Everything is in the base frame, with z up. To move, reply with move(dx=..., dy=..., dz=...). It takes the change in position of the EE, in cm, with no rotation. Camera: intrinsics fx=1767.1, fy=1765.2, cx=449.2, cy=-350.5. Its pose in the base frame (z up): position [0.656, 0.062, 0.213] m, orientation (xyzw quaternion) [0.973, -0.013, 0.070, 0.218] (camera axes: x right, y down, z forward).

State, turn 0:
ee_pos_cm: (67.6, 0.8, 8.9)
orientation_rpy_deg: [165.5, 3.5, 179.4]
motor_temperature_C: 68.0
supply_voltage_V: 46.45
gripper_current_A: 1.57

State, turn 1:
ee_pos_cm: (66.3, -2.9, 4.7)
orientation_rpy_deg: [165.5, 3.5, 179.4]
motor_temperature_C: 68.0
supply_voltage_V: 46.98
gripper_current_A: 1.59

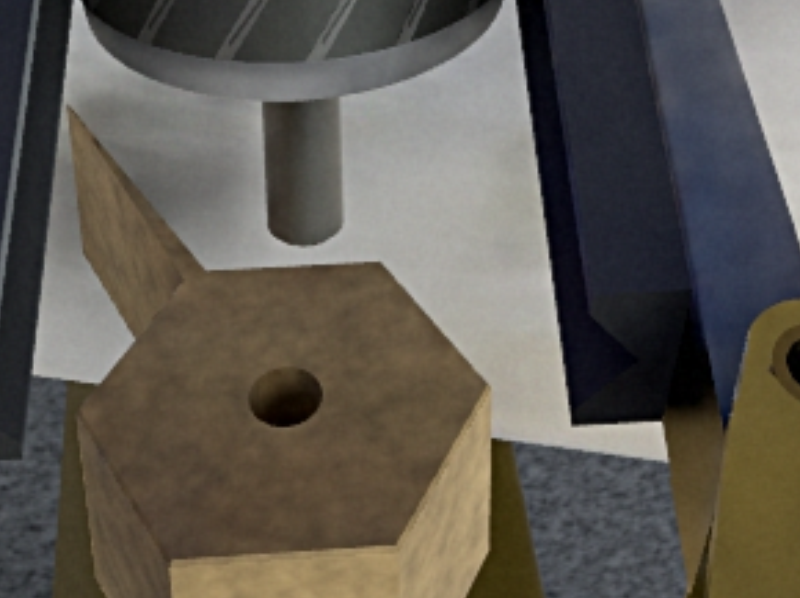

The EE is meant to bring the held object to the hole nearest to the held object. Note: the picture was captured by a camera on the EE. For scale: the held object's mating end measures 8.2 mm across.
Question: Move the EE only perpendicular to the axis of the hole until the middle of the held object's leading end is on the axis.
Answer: move(dx=-0.3, dy=0.0, dz=-0.9)

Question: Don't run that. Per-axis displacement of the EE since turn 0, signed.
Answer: (-1.3, -3.7, -4.2)
